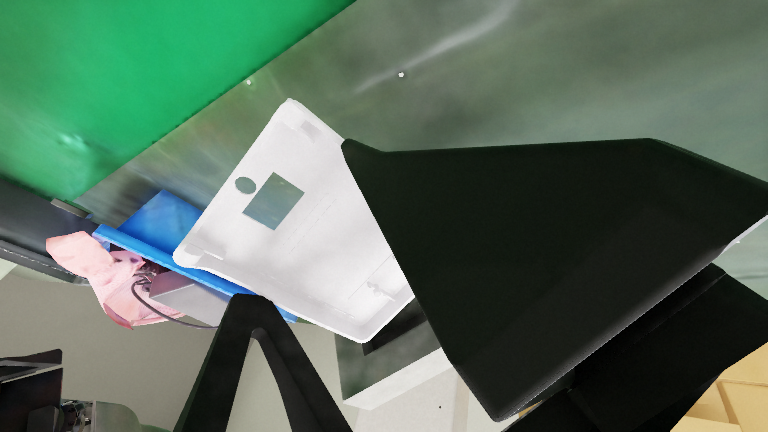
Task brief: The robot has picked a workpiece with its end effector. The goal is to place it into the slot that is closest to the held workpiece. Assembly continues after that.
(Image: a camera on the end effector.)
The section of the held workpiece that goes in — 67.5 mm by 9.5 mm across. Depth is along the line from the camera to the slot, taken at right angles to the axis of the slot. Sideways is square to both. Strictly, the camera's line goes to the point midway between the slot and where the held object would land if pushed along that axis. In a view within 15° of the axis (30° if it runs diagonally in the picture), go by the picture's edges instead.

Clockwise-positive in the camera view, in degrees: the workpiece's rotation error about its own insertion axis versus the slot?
-5°
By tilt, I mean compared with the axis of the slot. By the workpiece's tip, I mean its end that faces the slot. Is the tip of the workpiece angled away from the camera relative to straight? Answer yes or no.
no
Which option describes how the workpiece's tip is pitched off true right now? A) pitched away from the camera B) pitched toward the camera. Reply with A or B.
B
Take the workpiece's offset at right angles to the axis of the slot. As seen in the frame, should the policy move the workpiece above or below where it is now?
Below
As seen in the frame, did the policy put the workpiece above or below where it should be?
Above
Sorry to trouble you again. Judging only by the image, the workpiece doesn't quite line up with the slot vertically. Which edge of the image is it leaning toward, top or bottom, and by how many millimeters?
Top, 5.3 mm
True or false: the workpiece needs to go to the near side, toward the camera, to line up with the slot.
False
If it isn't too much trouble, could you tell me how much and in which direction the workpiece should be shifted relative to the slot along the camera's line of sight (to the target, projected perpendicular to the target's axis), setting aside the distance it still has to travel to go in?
2.9 mm away from the camera
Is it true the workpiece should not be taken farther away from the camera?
No
